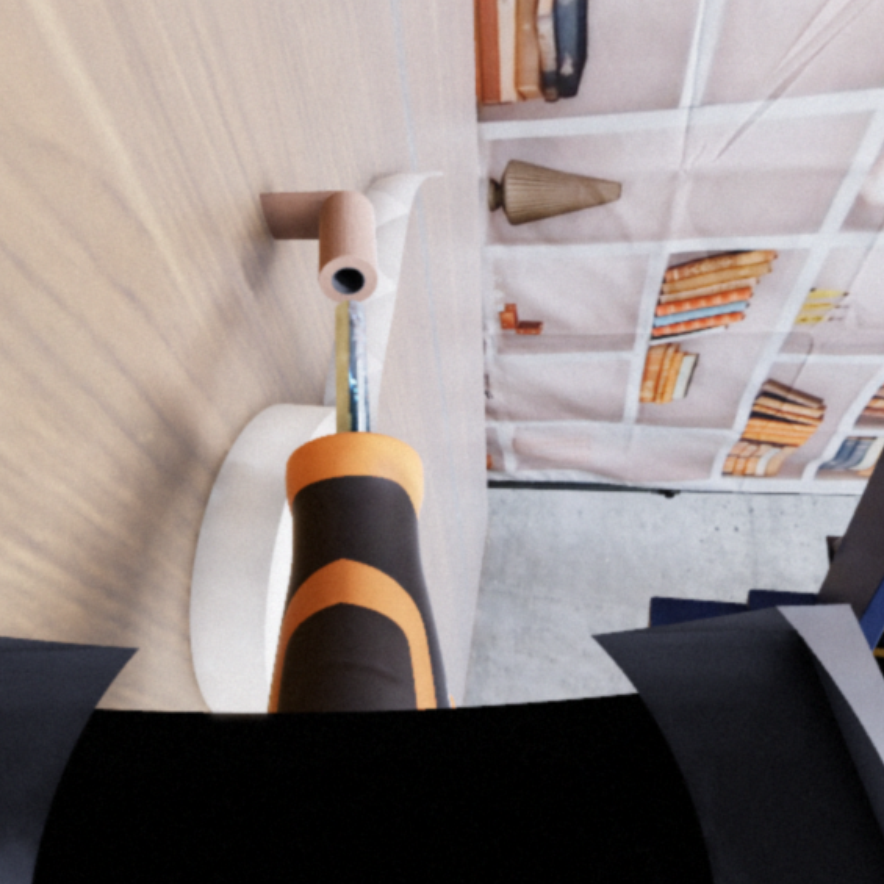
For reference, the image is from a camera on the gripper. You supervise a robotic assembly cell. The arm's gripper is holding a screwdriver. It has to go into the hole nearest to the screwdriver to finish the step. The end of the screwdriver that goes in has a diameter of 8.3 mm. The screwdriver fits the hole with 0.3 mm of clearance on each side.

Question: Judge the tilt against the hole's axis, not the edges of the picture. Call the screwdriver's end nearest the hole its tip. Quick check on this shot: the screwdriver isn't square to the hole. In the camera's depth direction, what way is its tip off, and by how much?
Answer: Toward the camera, 4°

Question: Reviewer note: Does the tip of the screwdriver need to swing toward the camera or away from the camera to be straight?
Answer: The tip needs to swing 4° away from the camera.
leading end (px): (350, 310)
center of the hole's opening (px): (348, 281)
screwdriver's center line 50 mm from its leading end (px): (354, 467)
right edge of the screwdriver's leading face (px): (365, 310)
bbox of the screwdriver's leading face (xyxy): [335, 299, 365, 321]
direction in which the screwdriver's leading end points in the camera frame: [-0.03, -0.87, 0.49]
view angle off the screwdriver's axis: 46 deg
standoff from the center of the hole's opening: 12 mm
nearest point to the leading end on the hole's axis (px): (348, 308)
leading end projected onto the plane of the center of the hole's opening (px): (349, 282)
